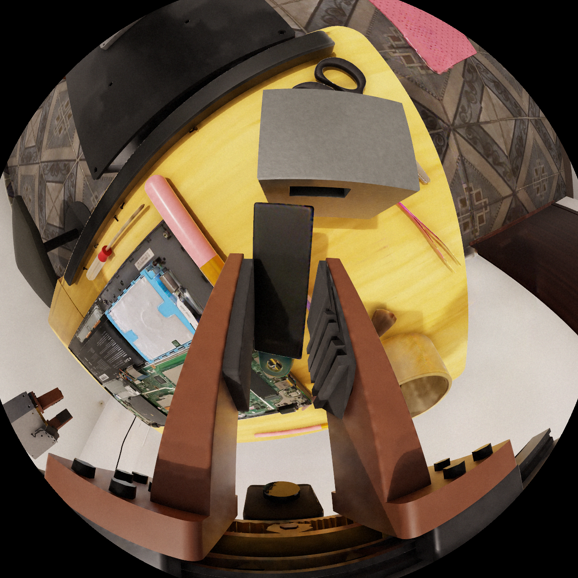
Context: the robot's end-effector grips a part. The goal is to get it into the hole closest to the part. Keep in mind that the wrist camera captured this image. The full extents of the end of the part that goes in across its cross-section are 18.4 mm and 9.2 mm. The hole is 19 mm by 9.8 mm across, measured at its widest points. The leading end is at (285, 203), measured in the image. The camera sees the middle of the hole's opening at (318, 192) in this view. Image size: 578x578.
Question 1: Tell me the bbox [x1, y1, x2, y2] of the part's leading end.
[253, 202, 314, 206]

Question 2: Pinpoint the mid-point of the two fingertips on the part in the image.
(282, 291)

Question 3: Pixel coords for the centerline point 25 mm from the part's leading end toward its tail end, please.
(280, 279)

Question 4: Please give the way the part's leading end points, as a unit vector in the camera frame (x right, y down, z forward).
[0.07, -0.93, -0.35]

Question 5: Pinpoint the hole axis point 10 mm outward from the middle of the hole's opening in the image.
(319, 221)

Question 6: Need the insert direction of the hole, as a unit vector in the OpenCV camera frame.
[0.00, -0.99, -0.12]

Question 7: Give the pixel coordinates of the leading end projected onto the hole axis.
(319, 204)

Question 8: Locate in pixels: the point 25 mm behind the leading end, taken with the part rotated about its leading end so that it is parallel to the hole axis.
(284, 283)

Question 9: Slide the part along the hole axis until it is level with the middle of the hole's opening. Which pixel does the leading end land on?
(285, 191)

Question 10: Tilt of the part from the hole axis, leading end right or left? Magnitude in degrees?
4 degrees right

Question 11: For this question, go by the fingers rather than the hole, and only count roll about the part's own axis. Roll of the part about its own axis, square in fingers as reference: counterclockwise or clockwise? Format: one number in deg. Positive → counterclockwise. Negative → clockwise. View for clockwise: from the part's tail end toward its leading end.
10

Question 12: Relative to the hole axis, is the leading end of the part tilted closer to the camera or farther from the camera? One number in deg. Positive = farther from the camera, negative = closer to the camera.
-14

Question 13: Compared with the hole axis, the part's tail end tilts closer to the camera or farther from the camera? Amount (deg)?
14 degrees farther

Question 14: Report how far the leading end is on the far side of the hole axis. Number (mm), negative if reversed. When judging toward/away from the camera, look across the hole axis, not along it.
-0.9

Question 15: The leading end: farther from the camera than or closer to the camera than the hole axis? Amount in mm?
0.9 mm closer
